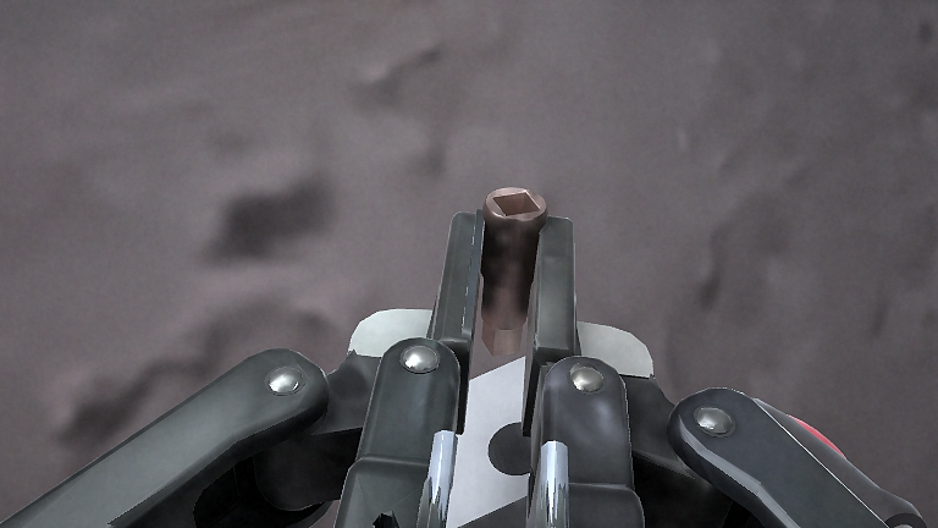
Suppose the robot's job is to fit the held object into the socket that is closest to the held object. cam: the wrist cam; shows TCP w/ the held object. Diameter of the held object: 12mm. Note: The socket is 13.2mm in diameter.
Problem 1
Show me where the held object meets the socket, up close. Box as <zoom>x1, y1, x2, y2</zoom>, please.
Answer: <zoom>280, 118, 690, 528</zoom>
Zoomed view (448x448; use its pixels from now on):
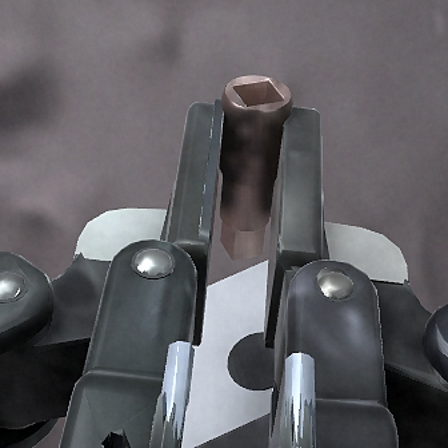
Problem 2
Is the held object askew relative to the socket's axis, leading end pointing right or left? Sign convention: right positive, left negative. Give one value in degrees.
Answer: -16.7
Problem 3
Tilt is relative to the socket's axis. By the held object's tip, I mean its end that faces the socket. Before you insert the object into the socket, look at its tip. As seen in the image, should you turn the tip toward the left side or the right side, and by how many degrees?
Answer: The right side, 16.7 degrees
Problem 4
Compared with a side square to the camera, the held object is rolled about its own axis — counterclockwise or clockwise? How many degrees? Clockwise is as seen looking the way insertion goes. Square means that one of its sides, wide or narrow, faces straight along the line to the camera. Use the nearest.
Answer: 27.2° counterclockwise
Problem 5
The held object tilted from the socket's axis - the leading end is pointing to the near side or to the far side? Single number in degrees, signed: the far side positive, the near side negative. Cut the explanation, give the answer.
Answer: -6.9
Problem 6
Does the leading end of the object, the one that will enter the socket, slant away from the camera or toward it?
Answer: toward
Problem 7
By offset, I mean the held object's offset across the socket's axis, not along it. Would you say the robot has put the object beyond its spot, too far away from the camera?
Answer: Yes
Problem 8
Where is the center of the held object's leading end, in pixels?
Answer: [241, 248]
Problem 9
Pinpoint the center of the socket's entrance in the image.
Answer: [260, 360]
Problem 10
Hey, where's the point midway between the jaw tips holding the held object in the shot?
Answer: [249, 149]
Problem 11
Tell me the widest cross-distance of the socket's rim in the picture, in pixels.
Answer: 68
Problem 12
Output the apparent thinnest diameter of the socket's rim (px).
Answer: 58
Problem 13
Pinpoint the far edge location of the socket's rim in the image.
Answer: [252, 333]
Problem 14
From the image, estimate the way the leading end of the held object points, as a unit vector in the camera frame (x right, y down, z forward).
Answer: [-0.06, 0.81, 0.58]
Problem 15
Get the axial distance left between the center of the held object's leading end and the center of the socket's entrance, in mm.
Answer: 21.4
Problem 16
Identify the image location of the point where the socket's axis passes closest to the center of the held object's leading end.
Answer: [240, 295]
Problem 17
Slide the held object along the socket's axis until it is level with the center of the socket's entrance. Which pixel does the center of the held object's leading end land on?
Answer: [259, 314]
